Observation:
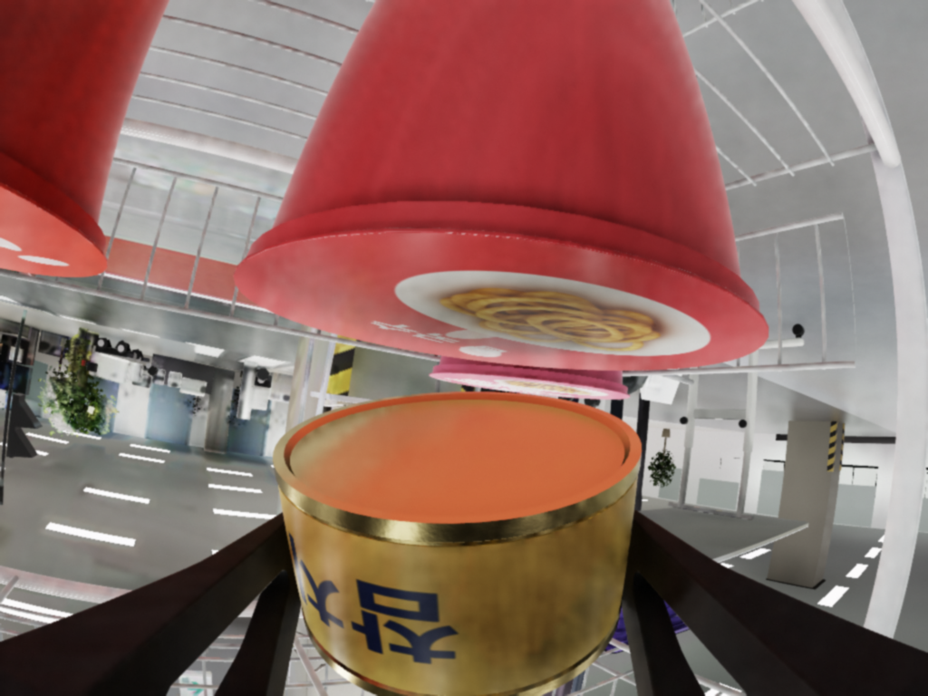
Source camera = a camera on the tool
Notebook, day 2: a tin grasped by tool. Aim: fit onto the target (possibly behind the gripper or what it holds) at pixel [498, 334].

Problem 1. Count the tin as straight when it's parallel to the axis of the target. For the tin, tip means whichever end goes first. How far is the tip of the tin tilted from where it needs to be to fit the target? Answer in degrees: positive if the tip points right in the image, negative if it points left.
-7.8°
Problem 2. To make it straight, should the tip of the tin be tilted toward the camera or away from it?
The tip should be tilted 17.4° away from the camera.
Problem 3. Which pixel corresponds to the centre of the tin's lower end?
(456, 434)
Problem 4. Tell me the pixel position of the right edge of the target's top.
(730, 364)
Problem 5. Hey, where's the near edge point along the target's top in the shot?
(525, 237)
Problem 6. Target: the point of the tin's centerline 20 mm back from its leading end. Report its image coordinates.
(459, 519)
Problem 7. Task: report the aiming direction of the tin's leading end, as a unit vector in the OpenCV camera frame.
[-0.02, -0.99, -0.15]
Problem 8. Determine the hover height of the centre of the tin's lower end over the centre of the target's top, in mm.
22.0
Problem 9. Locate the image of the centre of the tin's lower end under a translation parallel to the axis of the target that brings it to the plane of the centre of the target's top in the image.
(469, 329)
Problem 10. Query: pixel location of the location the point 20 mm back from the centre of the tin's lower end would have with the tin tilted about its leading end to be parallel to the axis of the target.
(444, 528)
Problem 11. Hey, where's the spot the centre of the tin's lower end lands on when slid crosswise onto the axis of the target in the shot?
(486, 437)
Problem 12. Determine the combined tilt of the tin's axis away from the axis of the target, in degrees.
19.0
